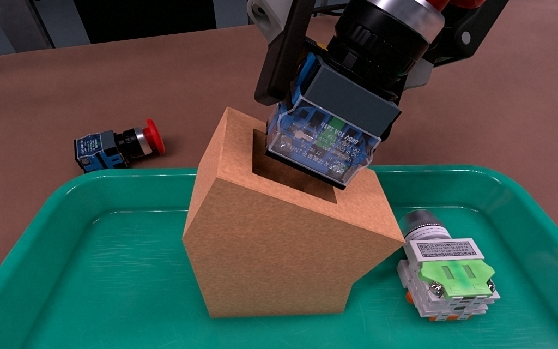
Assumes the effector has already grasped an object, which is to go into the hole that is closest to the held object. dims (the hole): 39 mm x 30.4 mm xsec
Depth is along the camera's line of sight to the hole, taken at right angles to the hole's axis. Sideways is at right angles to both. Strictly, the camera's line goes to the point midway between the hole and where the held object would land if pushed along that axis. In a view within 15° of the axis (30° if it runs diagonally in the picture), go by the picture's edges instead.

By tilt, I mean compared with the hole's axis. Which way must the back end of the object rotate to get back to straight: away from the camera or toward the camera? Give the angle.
Toward the camera, 6°

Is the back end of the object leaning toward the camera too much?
No

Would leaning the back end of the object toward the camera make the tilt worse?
No

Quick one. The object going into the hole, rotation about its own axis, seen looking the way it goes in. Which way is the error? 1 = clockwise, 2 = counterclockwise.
1

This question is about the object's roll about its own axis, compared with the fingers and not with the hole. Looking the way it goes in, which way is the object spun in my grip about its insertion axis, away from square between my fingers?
Clockwise

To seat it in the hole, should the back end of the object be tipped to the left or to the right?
right

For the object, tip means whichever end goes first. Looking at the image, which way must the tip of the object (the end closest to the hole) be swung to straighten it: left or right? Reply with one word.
left

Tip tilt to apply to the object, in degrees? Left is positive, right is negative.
+3°
